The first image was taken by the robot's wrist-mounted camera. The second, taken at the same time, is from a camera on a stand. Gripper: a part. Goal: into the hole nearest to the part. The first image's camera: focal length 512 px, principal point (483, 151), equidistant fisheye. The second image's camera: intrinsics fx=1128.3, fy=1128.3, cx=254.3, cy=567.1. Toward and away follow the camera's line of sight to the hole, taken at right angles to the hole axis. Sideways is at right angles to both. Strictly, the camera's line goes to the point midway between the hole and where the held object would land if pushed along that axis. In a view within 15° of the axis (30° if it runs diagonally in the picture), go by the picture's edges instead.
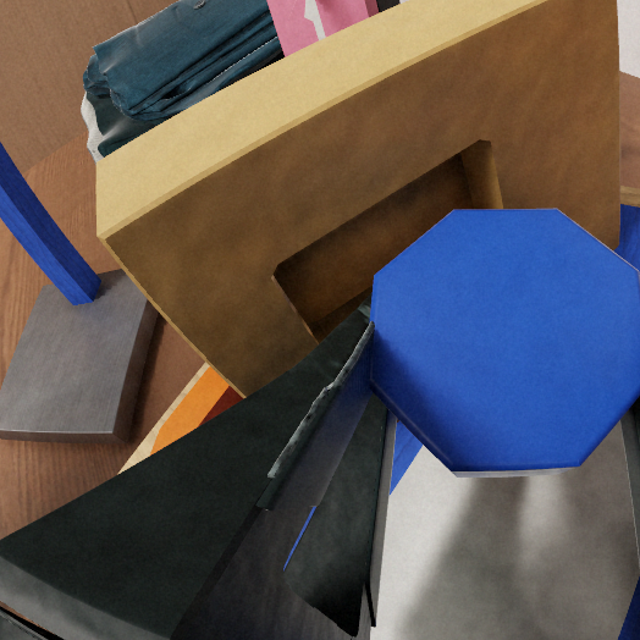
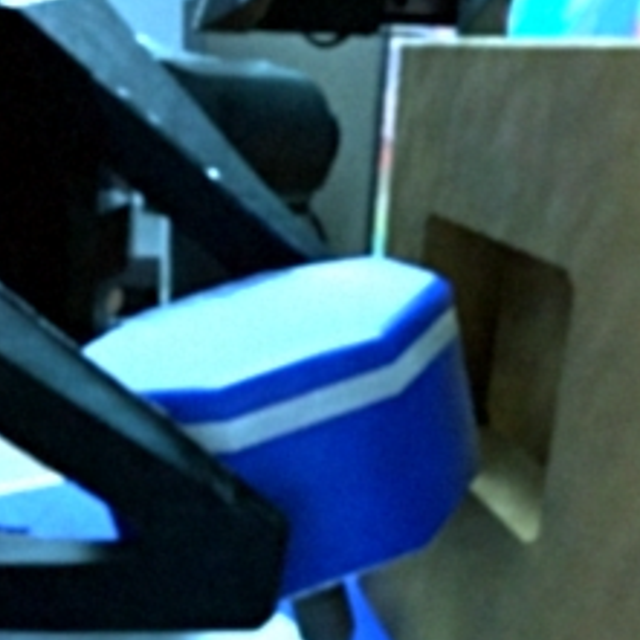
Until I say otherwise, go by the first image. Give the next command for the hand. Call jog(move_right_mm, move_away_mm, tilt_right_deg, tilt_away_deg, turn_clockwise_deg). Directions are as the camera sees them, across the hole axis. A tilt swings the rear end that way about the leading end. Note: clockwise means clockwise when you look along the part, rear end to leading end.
jog(0.1, -0.3, -1, -18, 2)
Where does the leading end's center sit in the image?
(421, 270)
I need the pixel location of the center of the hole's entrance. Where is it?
(406, 255)
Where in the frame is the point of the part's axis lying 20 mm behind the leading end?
(498, 342)
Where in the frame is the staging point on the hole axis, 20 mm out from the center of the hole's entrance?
(469, 316)
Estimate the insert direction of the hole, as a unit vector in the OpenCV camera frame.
[-0.62, -0.38, 0.68]
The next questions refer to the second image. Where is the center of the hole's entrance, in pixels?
(474, 362)
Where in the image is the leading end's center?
(435, 364)
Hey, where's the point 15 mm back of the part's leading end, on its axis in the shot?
(324, 403)
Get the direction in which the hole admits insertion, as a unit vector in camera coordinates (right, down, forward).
[0.98, -0.04, 0.18]
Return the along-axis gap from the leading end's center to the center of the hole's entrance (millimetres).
5
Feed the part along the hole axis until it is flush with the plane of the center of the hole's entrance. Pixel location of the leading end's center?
(474, 364)
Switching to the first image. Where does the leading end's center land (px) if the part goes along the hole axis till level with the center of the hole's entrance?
(407, 256)
